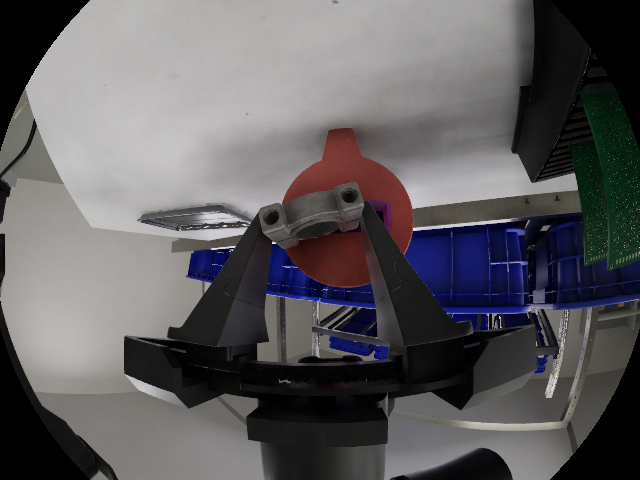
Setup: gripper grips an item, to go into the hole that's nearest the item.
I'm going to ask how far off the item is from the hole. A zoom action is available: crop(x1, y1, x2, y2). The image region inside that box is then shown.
crop(200, 120, 400, 320)
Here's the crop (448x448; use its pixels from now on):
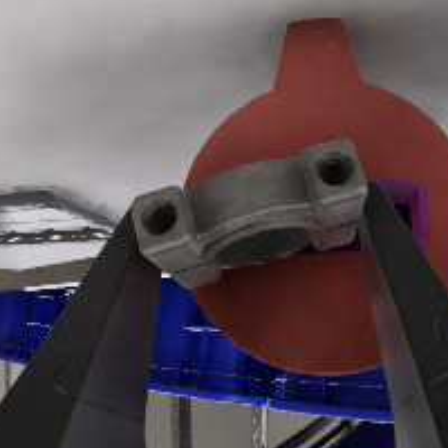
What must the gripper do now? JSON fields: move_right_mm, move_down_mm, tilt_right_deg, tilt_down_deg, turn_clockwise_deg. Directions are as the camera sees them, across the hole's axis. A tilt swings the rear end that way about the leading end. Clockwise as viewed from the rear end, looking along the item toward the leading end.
{"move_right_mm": 16.8, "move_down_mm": -7.3, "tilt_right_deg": -6, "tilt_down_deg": 6, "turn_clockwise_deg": 15}
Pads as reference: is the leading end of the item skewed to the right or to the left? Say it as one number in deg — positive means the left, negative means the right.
+0.7
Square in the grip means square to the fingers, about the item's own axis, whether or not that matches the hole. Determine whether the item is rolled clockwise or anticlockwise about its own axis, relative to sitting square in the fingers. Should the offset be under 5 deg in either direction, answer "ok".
anticlockwise
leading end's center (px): [262, 244]
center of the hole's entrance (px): [324, 218]
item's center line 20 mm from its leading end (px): [255, 221]
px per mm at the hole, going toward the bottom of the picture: 3.6
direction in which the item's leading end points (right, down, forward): [0.08, 0.22, 0.97]
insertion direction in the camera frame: [0.18, 0.12, 0.98]
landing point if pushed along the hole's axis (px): [264, 245]
